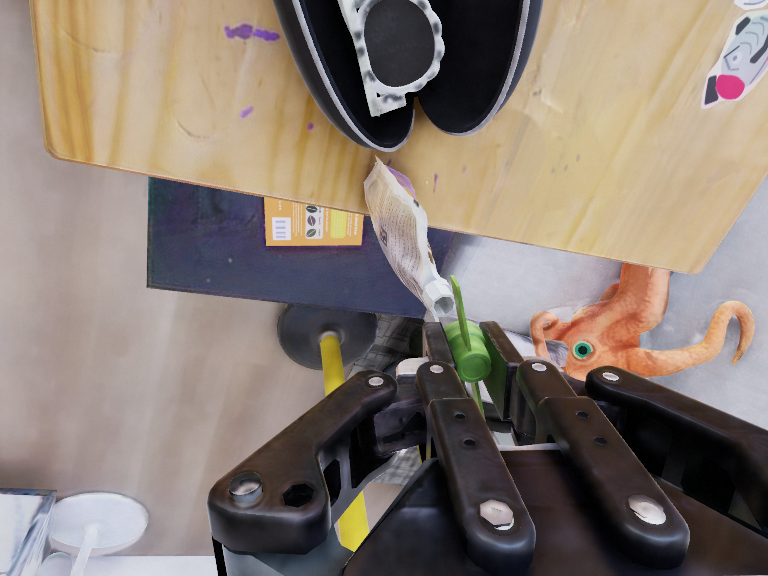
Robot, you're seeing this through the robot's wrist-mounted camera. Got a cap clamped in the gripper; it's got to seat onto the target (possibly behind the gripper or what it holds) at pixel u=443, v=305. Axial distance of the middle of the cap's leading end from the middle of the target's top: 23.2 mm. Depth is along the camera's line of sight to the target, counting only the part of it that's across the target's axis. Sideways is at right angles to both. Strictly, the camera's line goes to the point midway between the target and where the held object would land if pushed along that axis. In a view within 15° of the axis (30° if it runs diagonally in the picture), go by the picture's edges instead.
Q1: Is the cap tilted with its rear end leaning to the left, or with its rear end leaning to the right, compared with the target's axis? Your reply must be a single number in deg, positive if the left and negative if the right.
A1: 2

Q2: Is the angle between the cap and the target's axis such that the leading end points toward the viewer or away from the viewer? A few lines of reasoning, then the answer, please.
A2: Leading end at [459, 339]
20 mm back along its center line: [474, 368]
If it were straight, that would be at [480, 374]
The difference has a component of 6.7 px toward the viewer
At about 1.94 px/mm, that's 6.7 / 1.94 = 3.5 mm
Its rear end leans asin(3.5 / 20) = 10° that way, so its leading end points away from the viewer
So: away

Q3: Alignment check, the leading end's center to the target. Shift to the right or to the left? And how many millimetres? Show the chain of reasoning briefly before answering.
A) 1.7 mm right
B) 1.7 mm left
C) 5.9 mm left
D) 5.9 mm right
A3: Leading end at [459, 339], target at [443, 305]
Gap along the axis ≈ 23.2 mm
Pushed straight on, it lands at [440, 308]
Its miss has a component of 3.8 px to the left
Scale that way ≈ 2.28 px/mm
Offset = 3.8 / 2.28 = 1.7 mm
So: A

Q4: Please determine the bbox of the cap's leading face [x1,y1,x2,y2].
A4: [437, 319, 482, 359]

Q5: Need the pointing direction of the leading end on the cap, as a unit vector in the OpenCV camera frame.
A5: [-0.10, -0.39, 0.91]

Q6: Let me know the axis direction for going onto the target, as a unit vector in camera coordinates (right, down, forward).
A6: [-0.22, -0.50, 0.84]
